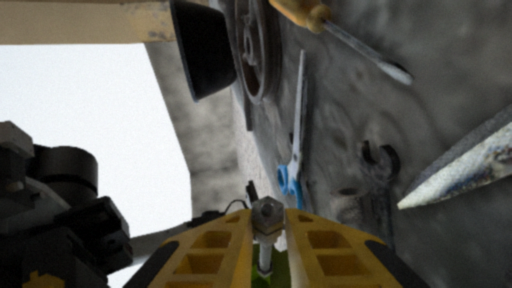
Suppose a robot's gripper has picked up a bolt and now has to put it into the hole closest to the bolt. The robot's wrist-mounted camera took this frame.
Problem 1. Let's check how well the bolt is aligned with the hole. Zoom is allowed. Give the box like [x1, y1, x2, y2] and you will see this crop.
[240, 188, 340, 288]
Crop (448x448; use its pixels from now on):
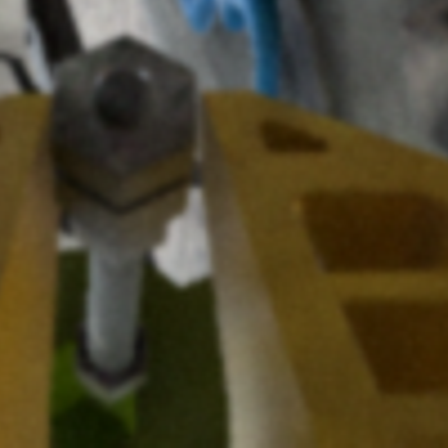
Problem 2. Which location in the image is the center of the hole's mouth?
(86, 394)
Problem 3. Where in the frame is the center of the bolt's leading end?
(111, 357)
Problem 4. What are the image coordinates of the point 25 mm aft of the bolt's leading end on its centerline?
(114, 285)
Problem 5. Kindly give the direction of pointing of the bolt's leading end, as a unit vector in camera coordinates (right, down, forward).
[0.01, 0.74, 0.68]
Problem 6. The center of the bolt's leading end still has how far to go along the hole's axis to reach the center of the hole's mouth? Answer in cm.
Unclear from nearly end-on: roughly 0.00 to 1.00 cm. A side view would help.
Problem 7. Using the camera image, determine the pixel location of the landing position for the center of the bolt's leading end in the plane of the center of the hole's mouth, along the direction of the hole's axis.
(110, 371)
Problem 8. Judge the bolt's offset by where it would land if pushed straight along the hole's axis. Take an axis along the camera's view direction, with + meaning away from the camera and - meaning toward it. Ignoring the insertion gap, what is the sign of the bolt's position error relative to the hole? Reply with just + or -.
+
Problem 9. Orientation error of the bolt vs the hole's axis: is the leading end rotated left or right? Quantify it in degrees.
0.0 deg
